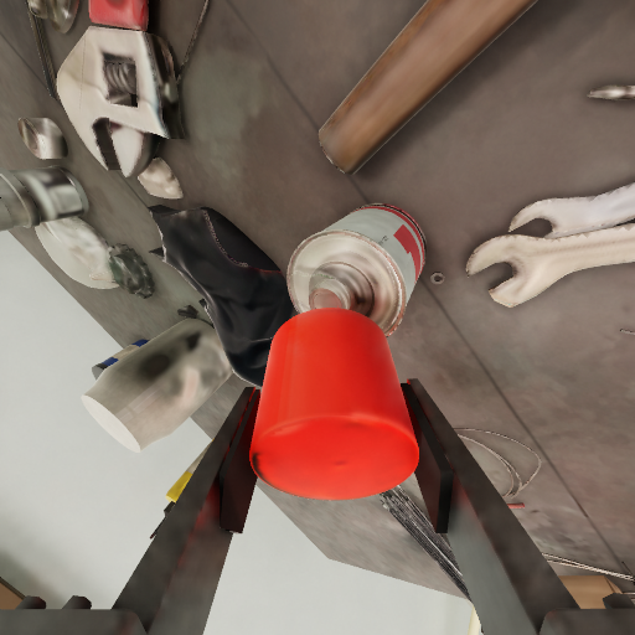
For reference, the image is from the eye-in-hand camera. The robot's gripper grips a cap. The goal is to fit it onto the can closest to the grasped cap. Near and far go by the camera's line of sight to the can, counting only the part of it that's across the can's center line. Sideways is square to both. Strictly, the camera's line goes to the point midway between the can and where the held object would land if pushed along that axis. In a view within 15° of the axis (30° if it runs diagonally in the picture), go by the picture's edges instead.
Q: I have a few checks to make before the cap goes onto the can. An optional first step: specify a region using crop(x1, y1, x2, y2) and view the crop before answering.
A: crop(130, 210, 440, 520)
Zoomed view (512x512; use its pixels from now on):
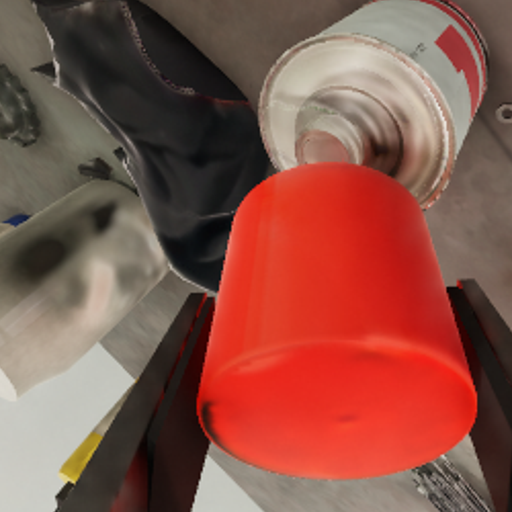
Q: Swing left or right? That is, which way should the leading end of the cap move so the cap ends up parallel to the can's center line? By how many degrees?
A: 23° right
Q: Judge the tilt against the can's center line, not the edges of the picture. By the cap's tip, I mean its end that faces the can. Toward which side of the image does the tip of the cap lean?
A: Left
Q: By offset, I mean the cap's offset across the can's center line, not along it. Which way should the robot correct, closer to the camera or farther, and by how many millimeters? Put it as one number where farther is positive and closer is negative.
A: -4.5 mm
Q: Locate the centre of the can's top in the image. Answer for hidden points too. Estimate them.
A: (321, 158)
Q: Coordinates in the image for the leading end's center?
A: (328, 242)
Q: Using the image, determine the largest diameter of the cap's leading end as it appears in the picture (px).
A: 196
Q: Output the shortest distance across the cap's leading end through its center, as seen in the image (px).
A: 143
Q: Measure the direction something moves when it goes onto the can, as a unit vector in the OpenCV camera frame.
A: [0.44, -0.50, 0.75]
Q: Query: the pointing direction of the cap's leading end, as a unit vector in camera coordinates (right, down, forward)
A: [0.01, -0.58, 0.81]
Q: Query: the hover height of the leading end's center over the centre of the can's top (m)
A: 0.0234
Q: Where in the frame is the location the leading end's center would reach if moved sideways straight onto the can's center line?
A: (287, 196)
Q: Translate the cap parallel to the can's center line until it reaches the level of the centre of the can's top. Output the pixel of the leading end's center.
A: (358, 199)
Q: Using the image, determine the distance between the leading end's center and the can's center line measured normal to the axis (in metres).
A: 0.0182
